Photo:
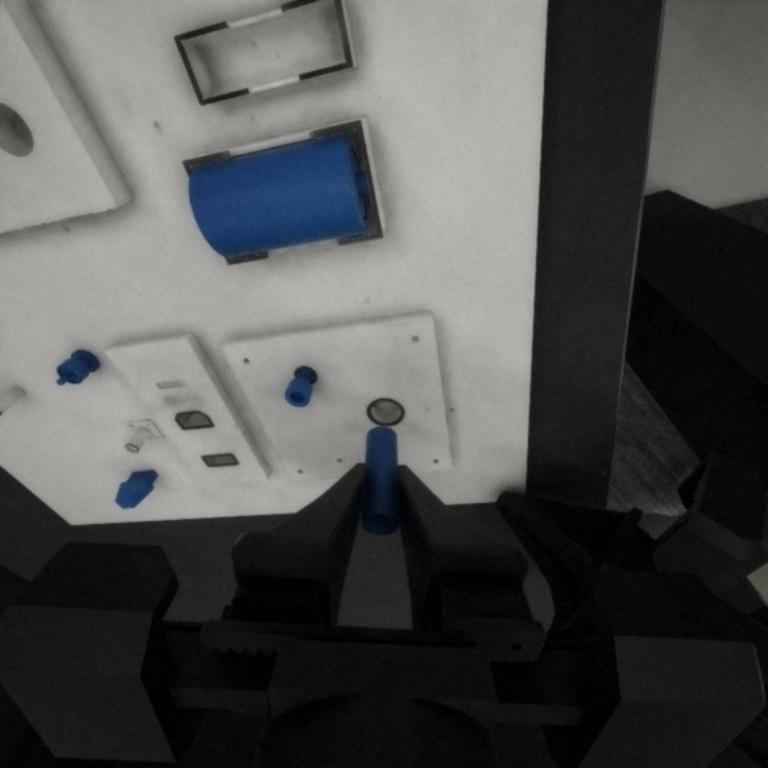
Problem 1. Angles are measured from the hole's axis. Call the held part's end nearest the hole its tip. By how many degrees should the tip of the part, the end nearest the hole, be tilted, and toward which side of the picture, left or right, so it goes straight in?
3° to the right
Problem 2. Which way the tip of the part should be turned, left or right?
It should be turned to the right.
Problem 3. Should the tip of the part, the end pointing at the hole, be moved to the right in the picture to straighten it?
Yes
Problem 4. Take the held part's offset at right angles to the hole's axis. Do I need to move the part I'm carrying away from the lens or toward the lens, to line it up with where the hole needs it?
I need to move it away from the lens.
